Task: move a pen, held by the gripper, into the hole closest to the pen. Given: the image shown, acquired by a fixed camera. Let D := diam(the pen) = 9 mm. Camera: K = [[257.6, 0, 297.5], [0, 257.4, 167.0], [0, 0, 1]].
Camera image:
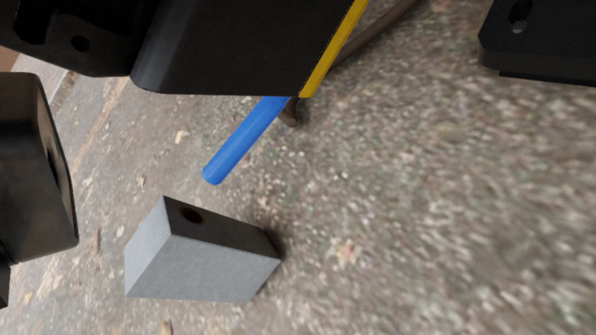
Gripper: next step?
Tilt the pen's back end 3 degrees left and 2 degrees closer to the camera, pivoting on its leading end. Shift the pen 2.9 mm right and 2.7 mm farther from the camera. Then slide it straight in.
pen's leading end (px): [208, 179]
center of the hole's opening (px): [191, 215]
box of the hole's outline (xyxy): [180, 207, 202, 223]
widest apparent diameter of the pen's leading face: 22 px
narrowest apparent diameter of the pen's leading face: 6 px
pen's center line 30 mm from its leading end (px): [256, 122]
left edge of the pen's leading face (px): [199, 173]
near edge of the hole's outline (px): [188, 220]
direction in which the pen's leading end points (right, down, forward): [-0.64, 0.76, 0.04]
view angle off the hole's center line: 64 degrees
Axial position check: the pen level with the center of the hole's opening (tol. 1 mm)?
no
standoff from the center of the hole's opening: 17.9 mm
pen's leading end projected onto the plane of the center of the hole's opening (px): [183, 214]
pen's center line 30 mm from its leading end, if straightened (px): [253, 119]
